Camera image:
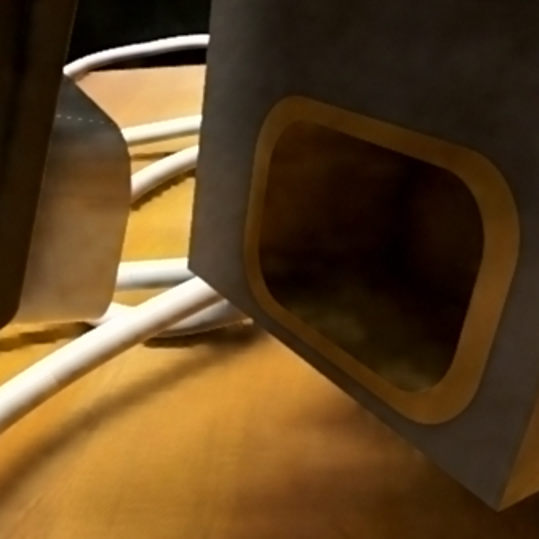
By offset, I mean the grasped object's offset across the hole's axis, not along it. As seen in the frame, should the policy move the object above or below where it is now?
Below
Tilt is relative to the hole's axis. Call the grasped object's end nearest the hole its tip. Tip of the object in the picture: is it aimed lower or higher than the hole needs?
lower
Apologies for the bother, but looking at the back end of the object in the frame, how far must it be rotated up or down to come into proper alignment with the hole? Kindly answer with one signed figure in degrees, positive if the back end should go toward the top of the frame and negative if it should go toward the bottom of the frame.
-3.9°
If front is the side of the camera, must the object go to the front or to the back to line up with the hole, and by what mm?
To the front, 22.8 mm.
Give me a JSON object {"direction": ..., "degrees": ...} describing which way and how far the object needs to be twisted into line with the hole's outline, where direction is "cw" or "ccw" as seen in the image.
{"direction": "ccw", "degrees": 8.0}
